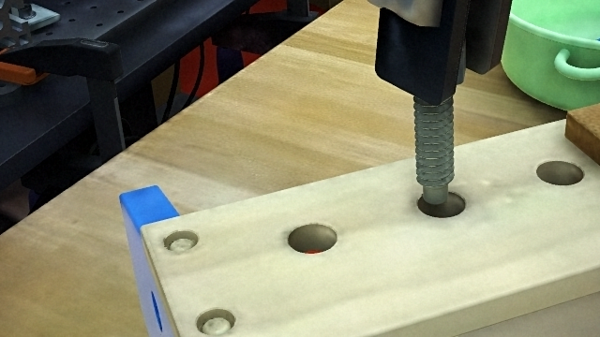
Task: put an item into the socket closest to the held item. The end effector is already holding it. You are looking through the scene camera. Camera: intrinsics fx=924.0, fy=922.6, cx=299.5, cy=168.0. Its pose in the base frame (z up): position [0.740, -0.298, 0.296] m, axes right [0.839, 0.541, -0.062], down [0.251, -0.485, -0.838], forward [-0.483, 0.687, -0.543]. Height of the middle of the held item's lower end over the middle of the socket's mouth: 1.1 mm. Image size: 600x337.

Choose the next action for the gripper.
Swing the item's upper end 2 degrees right, pivoting on its leading end. Shift the item 1.7 mm right. Then push it straight in.
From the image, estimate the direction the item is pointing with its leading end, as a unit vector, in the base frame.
[0.03, 0.02, -1.00]
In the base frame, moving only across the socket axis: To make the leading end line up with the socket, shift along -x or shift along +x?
+x
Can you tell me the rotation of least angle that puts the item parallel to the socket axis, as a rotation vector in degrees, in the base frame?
[-1, 2, 0]
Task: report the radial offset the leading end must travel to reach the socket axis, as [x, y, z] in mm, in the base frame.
[1.9, -0.2, 0.0]
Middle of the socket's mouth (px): (441, 203)
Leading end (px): (435, 198)
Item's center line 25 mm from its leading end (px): (433, 125)
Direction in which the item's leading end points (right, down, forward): [0.10, 0.84, 0.54]
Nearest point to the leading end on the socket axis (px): (441, 200)
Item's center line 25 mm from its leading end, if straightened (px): (437, 125)
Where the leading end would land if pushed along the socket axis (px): (435, 201)
